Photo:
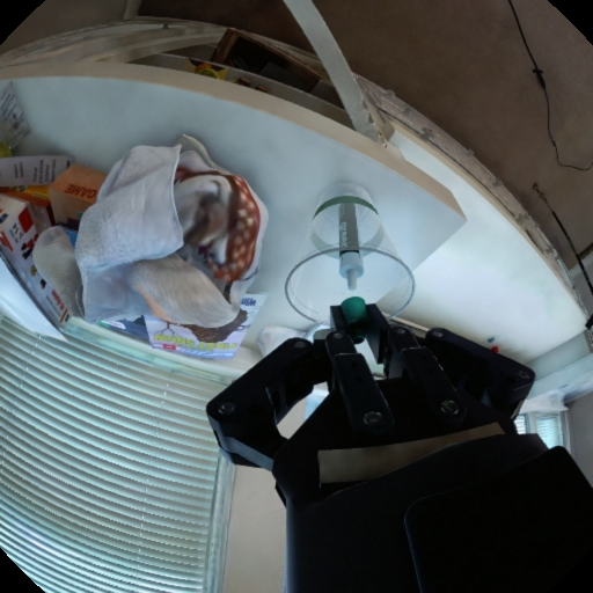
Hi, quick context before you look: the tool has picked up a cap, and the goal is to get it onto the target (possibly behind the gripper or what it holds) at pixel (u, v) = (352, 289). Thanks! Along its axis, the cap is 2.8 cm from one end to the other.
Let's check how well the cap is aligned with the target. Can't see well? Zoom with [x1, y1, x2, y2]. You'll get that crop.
[290, 260, 410, 380]
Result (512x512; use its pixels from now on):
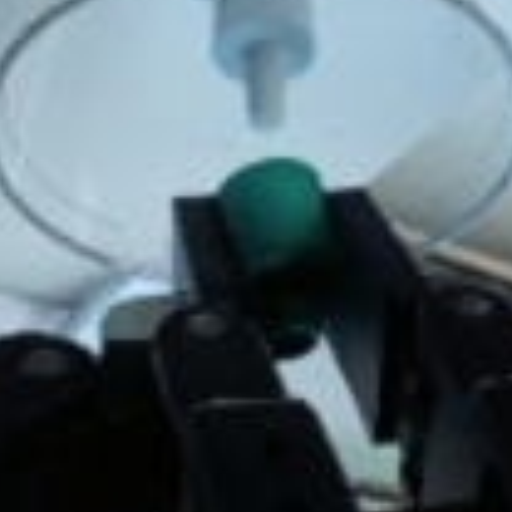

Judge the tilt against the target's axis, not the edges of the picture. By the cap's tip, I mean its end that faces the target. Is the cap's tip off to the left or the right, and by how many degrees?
The left, 5°

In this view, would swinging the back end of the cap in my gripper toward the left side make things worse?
No

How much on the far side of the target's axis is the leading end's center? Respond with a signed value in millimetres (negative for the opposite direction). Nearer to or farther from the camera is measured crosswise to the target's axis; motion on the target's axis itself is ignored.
0

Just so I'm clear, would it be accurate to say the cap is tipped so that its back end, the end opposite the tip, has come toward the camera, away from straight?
Yes

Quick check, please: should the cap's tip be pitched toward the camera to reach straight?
Yes
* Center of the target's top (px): (267, 128)
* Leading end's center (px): (267, 193)
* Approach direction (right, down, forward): [0.09, -0.81, 0.58]
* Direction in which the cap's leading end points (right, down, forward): [0.03, -0.74, 0.67]
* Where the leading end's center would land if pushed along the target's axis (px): (264, 126)
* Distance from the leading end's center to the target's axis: 1 mm
